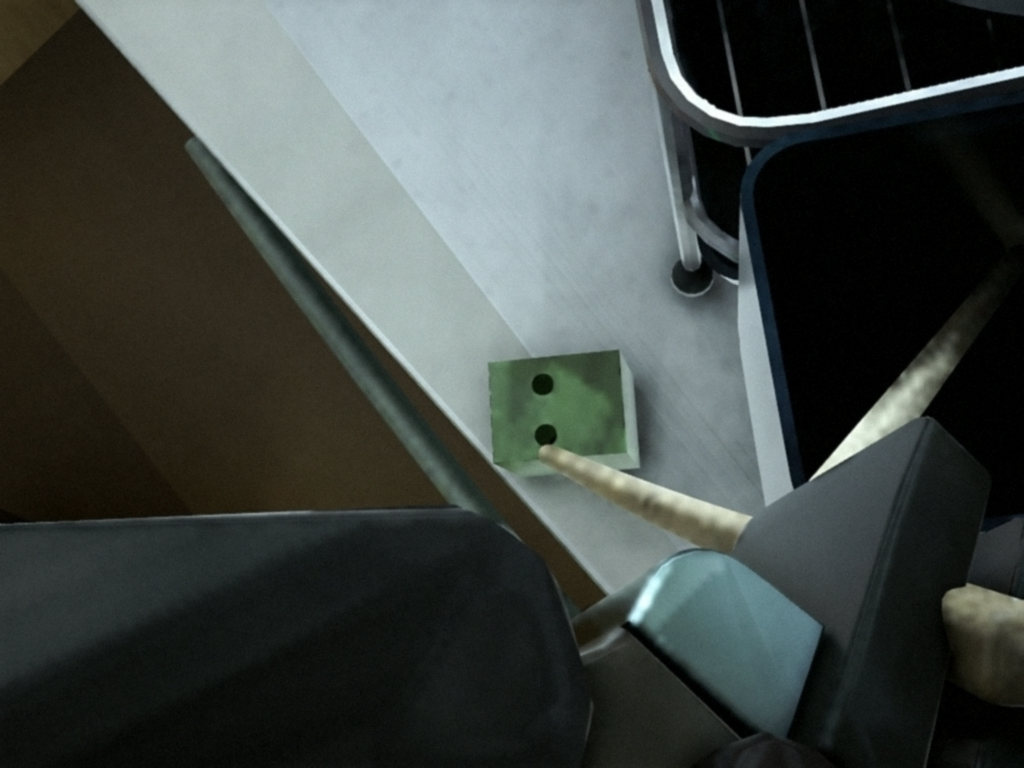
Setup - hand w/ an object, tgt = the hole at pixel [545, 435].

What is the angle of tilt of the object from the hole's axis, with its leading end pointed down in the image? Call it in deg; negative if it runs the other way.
-10
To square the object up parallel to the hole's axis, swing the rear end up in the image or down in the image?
Up
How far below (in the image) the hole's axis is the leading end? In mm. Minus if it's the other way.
7.3
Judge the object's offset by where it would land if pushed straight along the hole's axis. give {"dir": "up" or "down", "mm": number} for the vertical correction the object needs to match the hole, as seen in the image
{"dir": "up", "mm": 7.3}
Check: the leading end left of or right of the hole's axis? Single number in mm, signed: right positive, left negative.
2.8
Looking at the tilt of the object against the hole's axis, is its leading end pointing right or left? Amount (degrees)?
Left, 17°
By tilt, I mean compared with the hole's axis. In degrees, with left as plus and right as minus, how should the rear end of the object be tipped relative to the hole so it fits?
+17°
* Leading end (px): [547, 454]
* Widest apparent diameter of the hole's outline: 23 px
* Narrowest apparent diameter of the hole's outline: 22 px
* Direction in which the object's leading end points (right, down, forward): [-0.09, 0.01, 1.00]
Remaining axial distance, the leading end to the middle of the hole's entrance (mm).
Can't tell exactly when looking along the axis: roughly 0 to 31 mm. A side view would settle it.
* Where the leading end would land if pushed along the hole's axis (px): [555, 459]
